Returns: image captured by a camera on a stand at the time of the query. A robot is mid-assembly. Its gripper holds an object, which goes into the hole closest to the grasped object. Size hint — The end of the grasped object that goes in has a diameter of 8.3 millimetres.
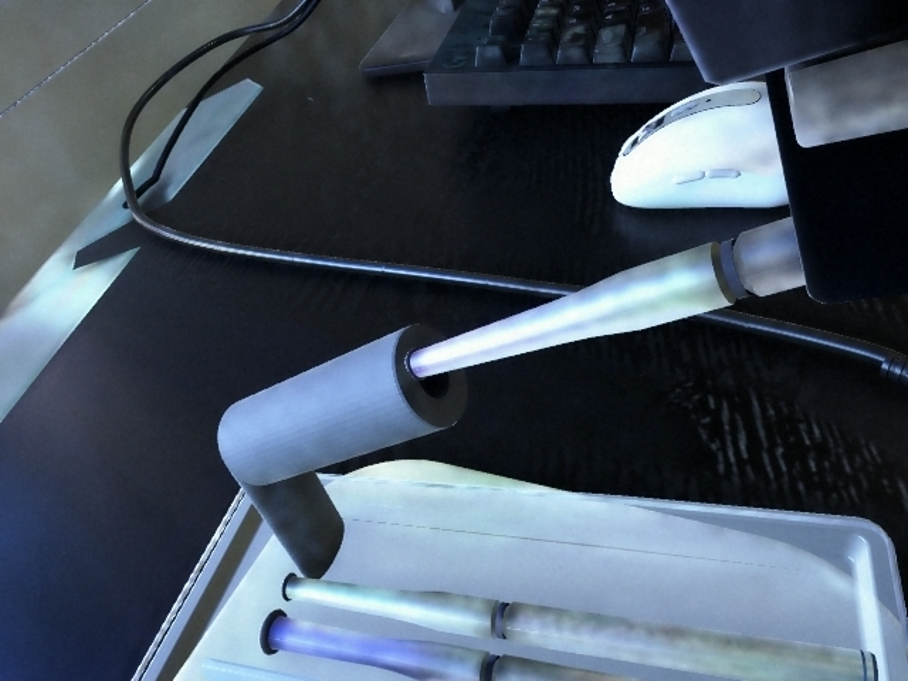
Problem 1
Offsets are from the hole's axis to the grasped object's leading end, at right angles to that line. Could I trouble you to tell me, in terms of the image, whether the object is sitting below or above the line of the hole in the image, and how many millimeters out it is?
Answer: Above, 3.1 mm
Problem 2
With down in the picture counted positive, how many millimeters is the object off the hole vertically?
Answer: -3.1 mm
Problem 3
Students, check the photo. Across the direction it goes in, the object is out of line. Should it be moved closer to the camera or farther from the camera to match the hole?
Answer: Farther
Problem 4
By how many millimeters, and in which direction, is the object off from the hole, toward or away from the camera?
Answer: 8.9 mm toward the camera
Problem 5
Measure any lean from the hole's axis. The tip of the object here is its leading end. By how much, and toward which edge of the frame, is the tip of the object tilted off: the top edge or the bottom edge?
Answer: 4° toward the top edge
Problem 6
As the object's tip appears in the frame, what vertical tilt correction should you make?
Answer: Tip tilted down
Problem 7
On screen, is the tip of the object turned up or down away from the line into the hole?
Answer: up
